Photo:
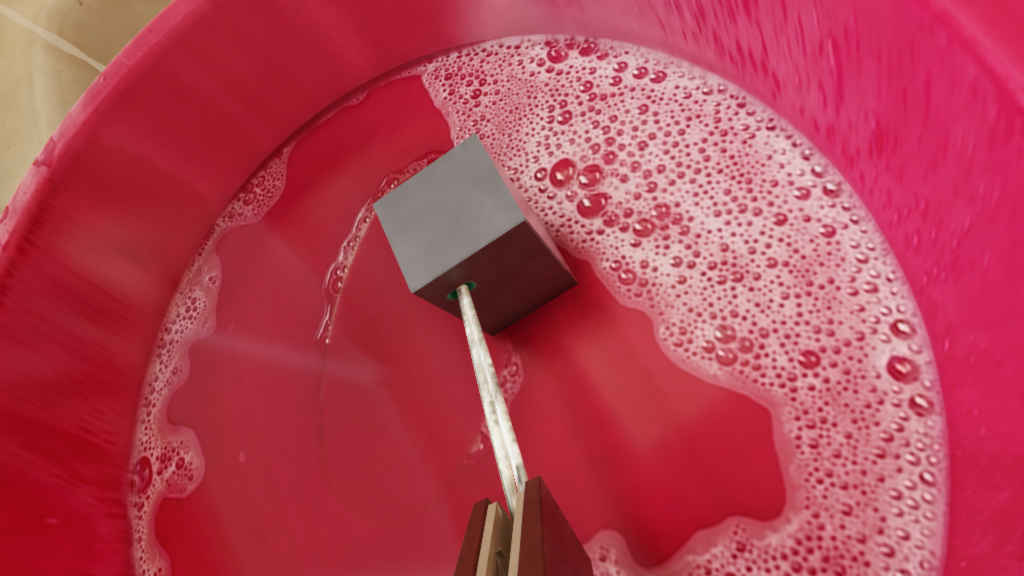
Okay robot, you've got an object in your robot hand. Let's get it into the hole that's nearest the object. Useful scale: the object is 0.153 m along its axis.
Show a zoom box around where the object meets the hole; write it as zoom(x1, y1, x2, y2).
zoom(390, 220, 550, 380)
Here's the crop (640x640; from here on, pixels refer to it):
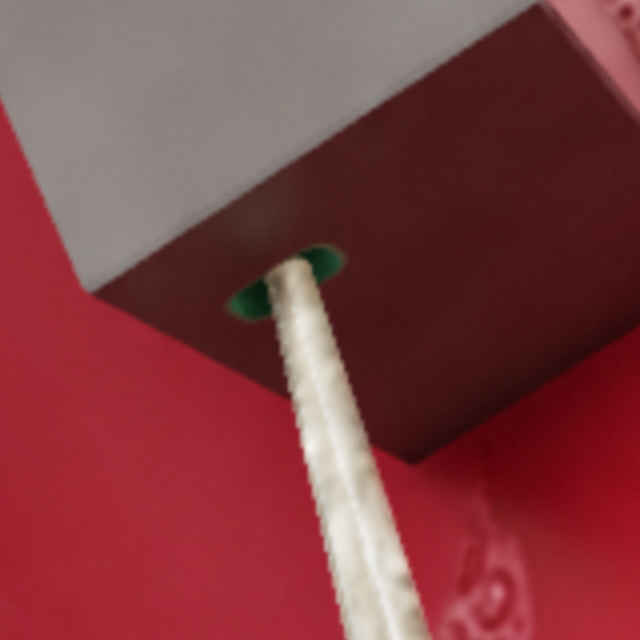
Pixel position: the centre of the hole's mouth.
[286, 283]
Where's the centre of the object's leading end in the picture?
[286, 267]
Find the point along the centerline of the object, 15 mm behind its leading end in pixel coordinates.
[337, 450]
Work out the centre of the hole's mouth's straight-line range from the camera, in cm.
15.4 cm
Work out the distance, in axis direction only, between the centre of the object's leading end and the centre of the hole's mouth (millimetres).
2.1
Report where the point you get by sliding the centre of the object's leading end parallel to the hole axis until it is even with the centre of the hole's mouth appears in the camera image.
[274, 242]
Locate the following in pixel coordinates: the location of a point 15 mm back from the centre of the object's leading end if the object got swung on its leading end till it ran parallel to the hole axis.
[376, 451]
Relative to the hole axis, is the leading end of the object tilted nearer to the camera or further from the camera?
further
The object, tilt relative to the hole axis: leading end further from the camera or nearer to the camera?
further
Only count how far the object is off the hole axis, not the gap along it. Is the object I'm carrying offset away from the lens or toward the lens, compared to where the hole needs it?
It's offset toward the lens.
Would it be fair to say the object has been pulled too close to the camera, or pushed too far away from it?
pulled
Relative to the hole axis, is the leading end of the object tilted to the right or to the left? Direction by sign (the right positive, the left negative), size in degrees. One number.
8
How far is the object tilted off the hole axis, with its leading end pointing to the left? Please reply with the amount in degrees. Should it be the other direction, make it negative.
-8
